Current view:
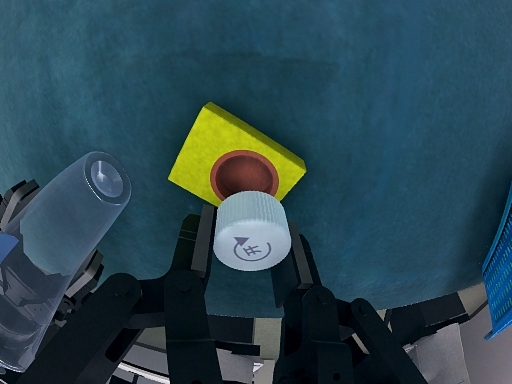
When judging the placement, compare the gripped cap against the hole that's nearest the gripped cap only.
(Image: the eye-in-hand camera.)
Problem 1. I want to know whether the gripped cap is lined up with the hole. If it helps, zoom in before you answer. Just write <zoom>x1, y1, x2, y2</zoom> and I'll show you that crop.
<zoom>180, 130, 330, 280</zoom>
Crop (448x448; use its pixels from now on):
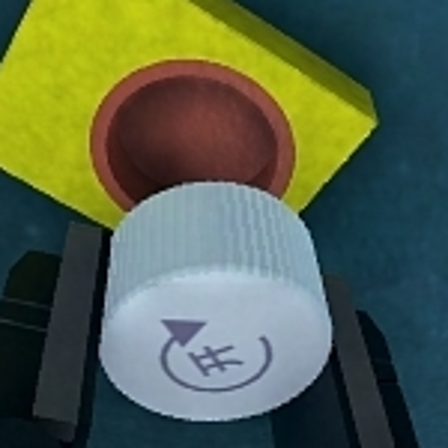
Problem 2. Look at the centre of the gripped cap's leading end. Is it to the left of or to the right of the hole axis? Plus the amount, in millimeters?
right, 6 mm
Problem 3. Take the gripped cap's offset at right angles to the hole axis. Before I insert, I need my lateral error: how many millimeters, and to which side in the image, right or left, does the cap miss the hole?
6 mm, right
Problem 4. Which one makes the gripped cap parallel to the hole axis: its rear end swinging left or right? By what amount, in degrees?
left, 8 degrees
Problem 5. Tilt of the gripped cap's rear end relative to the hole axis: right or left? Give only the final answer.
right
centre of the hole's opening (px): [190, 155]
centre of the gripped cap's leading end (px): [210, 265]
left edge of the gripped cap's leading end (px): [105, 256]
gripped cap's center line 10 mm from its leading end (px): [213, 312]
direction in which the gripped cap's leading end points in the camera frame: [-0.06, -0.57, 0.82]
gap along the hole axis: 29 mm
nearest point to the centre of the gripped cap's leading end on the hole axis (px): [169, 255]
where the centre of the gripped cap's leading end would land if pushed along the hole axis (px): [224, 164]
